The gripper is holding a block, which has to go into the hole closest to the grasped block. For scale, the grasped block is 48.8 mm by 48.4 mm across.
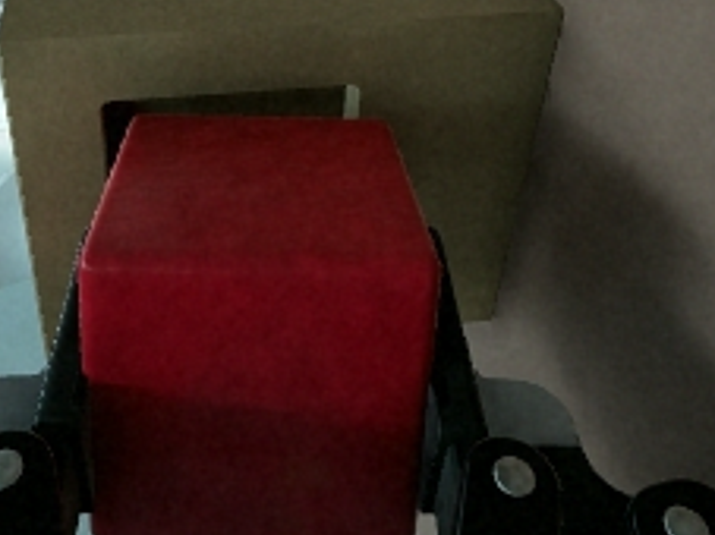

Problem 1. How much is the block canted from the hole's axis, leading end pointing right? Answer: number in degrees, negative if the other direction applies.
+6
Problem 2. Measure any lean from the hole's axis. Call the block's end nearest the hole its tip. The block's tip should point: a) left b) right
a
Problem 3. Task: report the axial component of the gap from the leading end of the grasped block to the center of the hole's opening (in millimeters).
12.9 mm
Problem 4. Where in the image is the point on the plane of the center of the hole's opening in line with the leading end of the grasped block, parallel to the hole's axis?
[249, 184]
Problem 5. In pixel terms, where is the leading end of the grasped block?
[258, 228]
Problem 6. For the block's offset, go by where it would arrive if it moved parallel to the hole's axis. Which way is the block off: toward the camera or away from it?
Toward the camera, 1.7 mm.
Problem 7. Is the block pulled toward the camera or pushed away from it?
pulled
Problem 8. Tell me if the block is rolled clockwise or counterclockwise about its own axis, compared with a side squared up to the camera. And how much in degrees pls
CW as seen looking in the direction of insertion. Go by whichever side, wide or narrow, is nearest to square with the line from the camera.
clockwise, 1°
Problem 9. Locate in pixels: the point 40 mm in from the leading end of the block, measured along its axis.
[257, 367]
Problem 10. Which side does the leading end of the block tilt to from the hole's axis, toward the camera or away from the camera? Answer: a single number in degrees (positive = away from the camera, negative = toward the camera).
+15
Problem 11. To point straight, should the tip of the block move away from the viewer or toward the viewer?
toward
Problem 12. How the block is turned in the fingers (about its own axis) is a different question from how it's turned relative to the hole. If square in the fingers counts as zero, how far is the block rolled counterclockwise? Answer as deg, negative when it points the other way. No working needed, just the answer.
0
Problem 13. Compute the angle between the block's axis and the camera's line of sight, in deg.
30°
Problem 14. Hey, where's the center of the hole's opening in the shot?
[232, 194]
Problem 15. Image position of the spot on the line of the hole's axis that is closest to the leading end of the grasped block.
[239, 238]
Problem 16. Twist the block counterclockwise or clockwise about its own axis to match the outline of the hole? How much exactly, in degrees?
counterclockwise, 1°
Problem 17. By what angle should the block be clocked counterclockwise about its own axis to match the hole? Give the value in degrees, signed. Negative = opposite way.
+1
